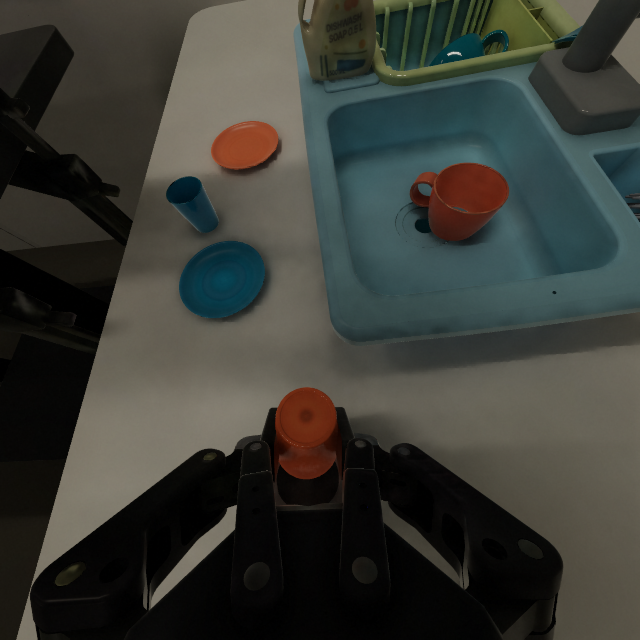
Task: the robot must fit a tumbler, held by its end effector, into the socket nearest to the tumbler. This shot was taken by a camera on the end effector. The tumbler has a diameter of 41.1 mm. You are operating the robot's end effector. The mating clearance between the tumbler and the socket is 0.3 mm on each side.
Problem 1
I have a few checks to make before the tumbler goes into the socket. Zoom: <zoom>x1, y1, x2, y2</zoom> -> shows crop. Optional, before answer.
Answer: <zoom>180, 370, 420, 610</zoom>
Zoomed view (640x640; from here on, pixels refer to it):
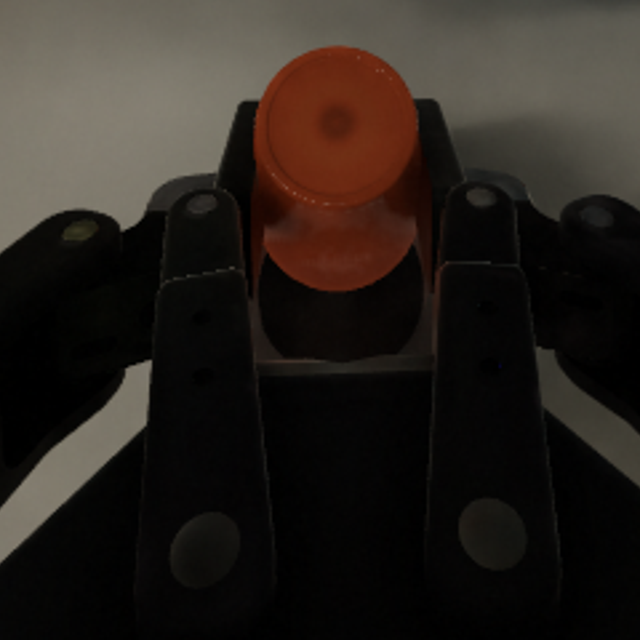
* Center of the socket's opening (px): (340, 267)
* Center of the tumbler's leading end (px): (339, 194)
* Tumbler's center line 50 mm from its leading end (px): (336, 125)
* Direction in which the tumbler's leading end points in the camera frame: [-0.03, 0.63, 0.78]
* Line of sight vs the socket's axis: 11°
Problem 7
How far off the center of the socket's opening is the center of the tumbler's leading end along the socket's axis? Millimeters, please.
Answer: Unclear from nearly end-on: about 0 to 12 mm. A side view would settle it.
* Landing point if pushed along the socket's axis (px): (339, 197)
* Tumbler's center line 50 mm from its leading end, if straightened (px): (336, 116)
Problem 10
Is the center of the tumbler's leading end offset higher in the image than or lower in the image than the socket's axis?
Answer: Higher
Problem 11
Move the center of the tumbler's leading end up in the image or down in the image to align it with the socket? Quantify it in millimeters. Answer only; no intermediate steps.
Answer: Down, 15 mm
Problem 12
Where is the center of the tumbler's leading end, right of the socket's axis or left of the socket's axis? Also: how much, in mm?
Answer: Left, 1 mm
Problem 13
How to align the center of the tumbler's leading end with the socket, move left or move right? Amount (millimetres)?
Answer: Right, 1 mm
